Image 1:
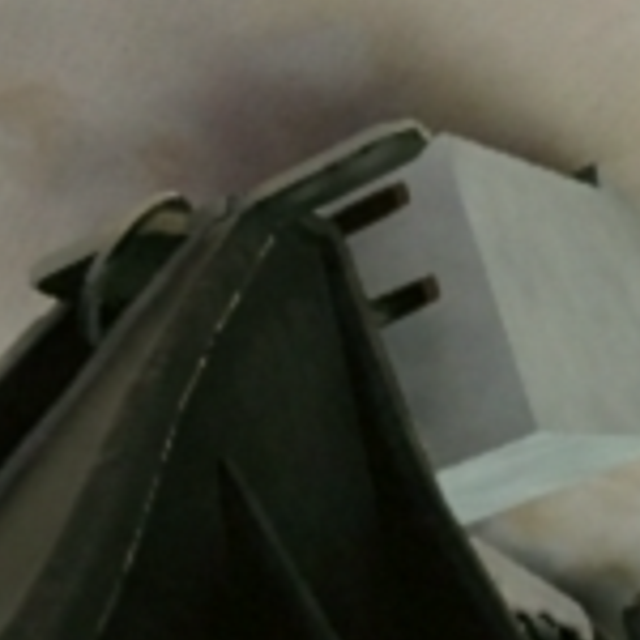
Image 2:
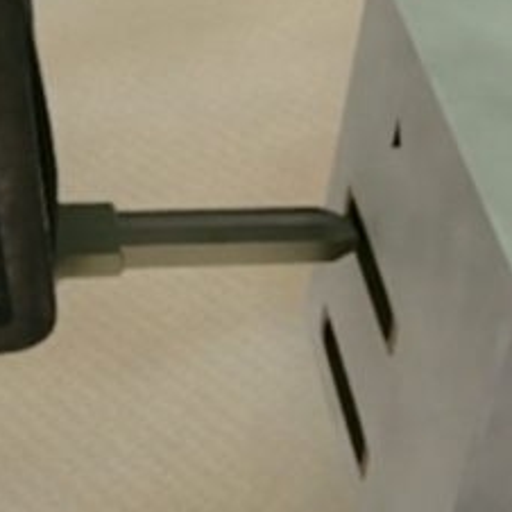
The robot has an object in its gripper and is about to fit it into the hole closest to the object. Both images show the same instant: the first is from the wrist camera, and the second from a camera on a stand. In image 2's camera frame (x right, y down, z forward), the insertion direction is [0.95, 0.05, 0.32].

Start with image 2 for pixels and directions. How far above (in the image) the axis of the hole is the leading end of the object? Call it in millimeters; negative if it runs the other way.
3
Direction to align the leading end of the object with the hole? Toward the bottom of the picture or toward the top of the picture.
down
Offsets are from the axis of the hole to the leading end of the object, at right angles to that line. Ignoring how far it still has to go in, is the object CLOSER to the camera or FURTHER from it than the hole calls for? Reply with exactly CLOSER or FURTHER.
FURTHER
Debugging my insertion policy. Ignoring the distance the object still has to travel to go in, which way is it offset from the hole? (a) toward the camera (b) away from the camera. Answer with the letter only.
b
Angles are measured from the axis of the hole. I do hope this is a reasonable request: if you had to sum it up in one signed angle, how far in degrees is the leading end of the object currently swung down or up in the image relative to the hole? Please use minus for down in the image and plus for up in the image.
+5.2°
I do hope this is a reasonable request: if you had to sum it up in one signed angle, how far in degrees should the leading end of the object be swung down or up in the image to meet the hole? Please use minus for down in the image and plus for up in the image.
-5.2°
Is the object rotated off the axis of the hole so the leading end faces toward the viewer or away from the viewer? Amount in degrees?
toward, 3.5°
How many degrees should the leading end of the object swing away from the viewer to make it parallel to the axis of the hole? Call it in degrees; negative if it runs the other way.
3.5
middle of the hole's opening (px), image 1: x=360, y=321
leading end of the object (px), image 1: x=378, y=324
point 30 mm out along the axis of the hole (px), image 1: x=192, y=296
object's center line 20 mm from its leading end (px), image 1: x=268, y=288
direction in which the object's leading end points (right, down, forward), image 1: [0.58, 0.28, 0.77]
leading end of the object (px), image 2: x=354, y=232
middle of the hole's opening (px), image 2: x=368, y=267
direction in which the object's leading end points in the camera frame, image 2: [0.96, -0.04, 0.26]
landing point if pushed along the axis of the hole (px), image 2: x=366, y=233
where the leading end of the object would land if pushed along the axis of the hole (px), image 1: x=382, y=325
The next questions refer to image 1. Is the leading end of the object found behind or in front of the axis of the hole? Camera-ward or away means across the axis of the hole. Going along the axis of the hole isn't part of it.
in front
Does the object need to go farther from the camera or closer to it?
Farther from the camera, by 3 mm.
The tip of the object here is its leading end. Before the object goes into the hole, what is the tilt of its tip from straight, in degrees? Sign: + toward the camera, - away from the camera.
+2.7°
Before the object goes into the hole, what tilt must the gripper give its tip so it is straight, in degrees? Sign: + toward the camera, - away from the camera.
-2.7°
